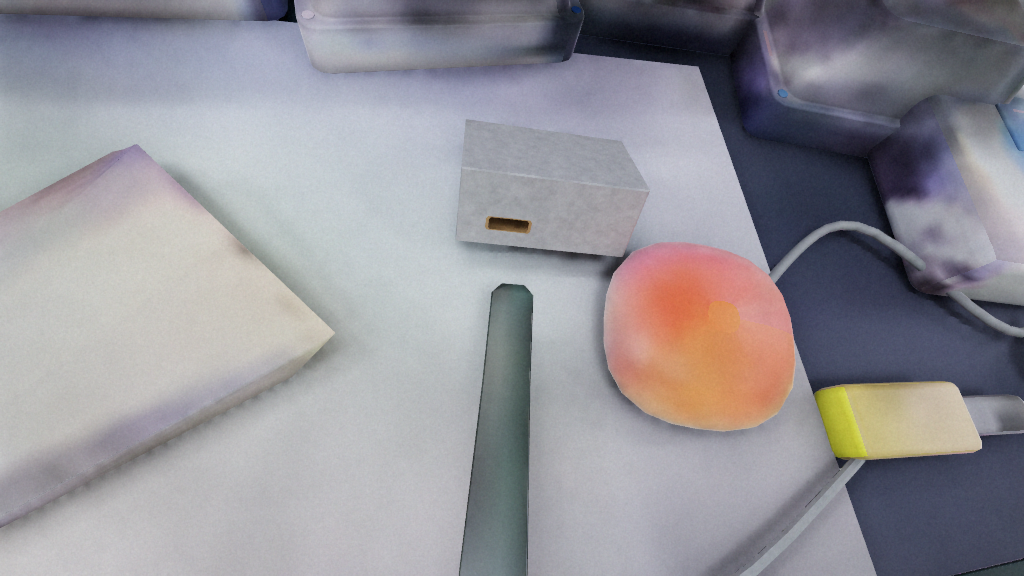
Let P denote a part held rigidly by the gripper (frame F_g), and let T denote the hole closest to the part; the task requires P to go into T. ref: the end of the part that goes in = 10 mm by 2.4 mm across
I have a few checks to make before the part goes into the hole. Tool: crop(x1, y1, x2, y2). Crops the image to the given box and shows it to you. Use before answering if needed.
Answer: crop(320, 140, 630, 450)
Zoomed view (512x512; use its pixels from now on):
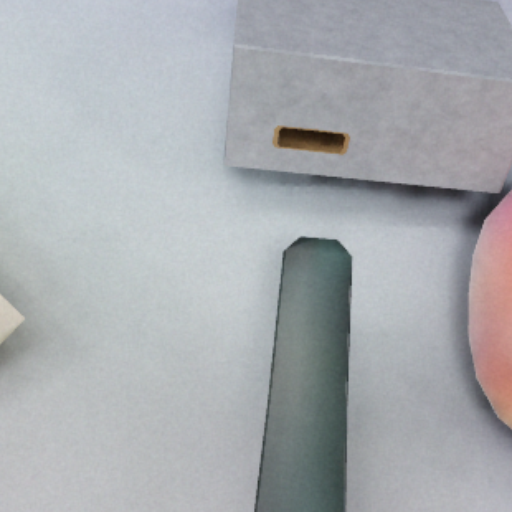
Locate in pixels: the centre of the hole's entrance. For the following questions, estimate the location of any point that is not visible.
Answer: (311, 140)
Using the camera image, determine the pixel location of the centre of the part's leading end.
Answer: (318, 242)
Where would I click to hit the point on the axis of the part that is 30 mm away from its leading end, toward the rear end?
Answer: (305, 439)
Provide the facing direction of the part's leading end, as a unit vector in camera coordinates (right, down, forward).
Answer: [0.06, -0.80, 0.59]
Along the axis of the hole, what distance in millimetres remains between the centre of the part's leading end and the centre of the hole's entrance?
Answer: 27.4 mm
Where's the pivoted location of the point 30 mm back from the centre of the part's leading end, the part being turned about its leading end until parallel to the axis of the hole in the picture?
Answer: (331, 414)
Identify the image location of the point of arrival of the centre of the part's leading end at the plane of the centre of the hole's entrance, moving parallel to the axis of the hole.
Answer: (311, 139)
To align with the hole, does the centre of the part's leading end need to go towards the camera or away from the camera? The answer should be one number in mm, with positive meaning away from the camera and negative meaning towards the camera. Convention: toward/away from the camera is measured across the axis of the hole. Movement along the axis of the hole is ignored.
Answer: 0.3
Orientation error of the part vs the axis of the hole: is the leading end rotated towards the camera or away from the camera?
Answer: Towards
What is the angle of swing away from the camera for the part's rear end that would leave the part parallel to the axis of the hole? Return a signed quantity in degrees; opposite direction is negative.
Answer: -12
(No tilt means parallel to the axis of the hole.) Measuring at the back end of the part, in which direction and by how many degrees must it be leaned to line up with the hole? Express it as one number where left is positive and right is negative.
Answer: -7°
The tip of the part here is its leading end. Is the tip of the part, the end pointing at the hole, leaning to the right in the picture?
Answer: Yes
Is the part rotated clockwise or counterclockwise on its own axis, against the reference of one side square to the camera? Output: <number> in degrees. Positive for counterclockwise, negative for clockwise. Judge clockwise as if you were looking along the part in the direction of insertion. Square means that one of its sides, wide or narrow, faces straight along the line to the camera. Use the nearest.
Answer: -2
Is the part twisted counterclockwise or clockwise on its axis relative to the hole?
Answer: Counterclockwise
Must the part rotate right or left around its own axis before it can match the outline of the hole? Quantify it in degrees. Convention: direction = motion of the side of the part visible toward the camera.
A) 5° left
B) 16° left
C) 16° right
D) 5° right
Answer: D
